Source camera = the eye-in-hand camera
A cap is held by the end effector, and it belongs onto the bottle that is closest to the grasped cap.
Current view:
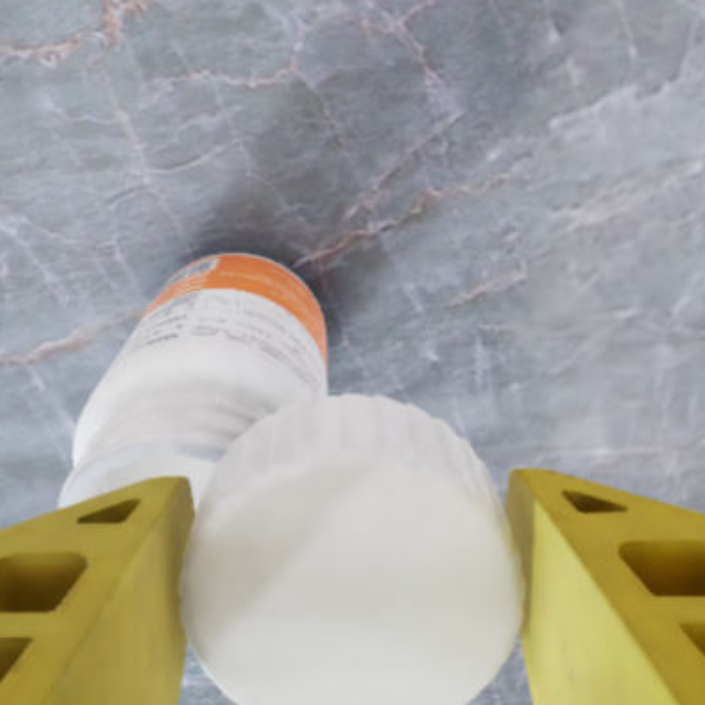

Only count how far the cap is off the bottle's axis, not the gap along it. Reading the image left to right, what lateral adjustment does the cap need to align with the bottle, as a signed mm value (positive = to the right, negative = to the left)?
-23.9 mm
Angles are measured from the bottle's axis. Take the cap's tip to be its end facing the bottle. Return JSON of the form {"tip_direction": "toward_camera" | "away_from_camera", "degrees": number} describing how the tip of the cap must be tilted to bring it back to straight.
{"tip_direction": "toward_camera", "degrees": 3}
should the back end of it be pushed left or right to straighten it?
right
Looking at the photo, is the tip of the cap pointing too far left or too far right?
It's pointing too far right.
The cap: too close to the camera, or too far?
Too close
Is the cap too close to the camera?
Yes.
